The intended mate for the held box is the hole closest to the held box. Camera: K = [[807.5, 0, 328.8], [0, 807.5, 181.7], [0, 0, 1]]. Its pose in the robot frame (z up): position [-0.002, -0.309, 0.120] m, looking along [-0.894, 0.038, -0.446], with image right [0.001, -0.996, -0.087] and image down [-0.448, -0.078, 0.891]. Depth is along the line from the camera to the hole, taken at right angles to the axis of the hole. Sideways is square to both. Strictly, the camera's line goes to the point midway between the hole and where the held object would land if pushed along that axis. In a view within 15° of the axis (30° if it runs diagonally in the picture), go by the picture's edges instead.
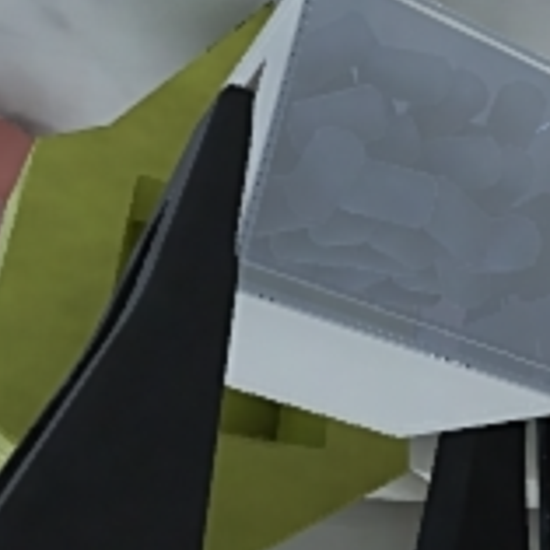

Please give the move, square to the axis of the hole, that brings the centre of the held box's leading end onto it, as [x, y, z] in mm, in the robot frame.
[-0.1, -0.2, -0.2]
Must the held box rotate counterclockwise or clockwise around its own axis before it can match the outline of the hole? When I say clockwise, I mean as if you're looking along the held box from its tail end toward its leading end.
Counterclockwise
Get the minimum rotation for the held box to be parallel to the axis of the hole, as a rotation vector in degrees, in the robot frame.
[1, 2, -3]
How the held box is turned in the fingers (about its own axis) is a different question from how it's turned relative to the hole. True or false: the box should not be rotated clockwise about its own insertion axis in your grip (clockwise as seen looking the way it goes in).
True
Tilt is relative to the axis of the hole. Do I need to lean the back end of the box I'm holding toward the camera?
No.
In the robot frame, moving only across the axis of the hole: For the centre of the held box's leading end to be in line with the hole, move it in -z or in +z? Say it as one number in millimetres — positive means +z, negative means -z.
-0.2
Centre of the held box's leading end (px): x=303, y=265
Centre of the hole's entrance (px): x=230, y=310
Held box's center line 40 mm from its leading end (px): x=437, y=179
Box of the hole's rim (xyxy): [87, 173, 342, 449]
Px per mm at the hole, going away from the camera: 4.8
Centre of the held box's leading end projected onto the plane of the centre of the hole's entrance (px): x=229, y=311
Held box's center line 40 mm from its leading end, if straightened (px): x=454, y=172
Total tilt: 4 deg
